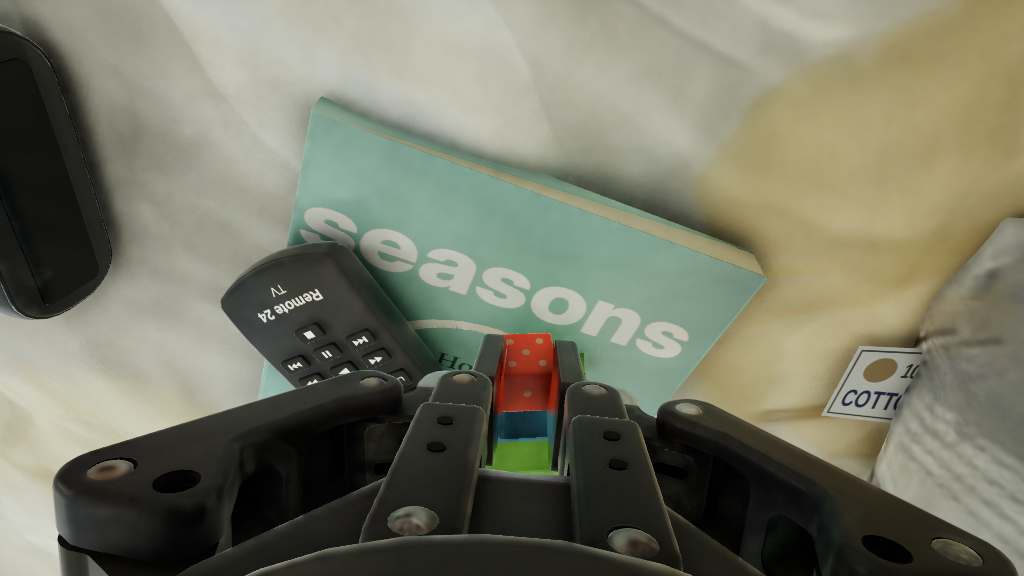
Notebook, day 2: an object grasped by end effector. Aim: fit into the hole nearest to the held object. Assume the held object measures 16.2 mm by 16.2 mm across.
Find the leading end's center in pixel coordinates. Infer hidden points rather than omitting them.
(523, 390)
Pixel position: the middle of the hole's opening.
(526, 411)
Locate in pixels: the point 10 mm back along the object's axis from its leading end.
(524, 367)
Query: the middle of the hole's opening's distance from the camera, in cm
19.3 cm
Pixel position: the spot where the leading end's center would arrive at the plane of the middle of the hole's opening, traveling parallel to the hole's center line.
(533, 419)
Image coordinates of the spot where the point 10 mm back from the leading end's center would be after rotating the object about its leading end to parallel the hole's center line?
(517, 374)
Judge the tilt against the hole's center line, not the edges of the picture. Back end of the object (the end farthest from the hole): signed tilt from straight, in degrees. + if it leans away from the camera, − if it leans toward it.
9°
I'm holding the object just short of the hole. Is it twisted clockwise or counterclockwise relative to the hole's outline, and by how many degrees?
Counterclockwise, 7 degrees.
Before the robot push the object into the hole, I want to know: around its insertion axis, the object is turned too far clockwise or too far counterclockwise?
Too far counterclockwise
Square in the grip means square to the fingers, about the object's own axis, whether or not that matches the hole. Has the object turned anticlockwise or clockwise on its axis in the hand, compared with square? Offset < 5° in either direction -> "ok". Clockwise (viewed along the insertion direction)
anticlockwise
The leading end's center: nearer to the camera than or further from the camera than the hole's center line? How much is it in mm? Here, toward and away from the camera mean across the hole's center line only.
3 mm nearer
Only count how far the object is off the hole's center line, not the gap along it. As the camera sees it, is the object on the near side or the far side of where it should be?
the near side
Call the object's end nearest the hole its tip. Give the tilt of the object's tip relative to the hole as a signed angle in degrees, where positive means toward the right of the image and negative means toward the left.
-16°
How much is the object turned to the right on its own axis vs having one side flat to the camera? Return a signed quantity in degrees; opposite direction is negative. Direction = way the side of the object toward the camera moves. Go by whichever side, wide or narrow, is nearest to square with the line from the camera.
9
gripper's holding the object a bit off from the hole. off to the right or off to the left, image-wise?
to the right
